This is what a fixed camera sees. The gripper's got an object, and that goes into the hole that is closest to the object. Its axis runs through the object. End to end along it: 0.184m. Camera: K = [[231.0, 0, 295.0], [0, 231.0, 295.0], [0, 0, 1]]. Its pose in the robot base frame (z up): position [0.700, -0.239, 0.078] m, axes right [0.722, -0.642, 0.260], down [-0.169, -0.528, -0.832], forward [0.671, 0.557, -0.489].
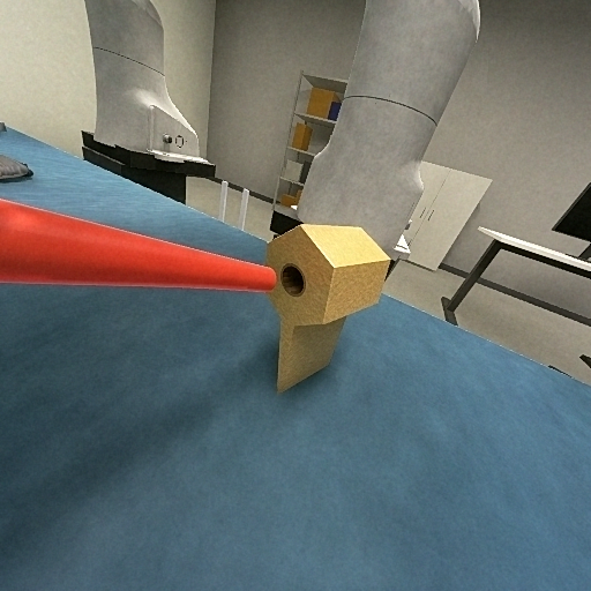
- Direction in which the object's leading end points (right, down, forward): [0.62, 0.06, 0.78]

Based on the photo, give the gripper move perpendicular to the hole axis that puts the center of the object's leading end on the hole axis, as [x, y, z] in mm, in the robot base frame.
[0.0, 0.0, -1.8]
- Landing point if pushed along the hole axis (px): (293, 275)

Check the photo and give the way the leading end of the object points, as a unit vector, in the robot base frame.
[0.96, 0.01, -0.27]
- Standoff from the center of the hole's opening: 11.7 mm

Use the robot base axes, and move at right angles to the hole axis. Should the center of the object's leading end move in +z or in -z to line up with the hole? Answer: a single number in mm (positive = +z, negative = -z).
-1.8
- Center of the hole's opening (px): (292, 280)
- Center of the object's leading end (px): (267, 279)

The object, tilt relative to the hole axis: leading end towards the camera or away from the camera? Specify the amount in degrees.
10° away

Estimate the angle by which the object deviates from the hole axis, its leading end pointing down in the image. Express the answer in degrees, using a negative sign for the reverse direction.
12

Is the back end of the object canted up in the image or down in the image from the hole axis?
Up
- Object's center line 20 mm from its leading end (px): (211, 271)

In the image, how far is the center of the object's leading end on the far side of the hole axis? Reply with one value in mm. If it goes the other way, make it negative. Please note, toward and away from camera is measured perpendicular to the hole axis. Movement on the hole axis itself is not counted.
-1.1
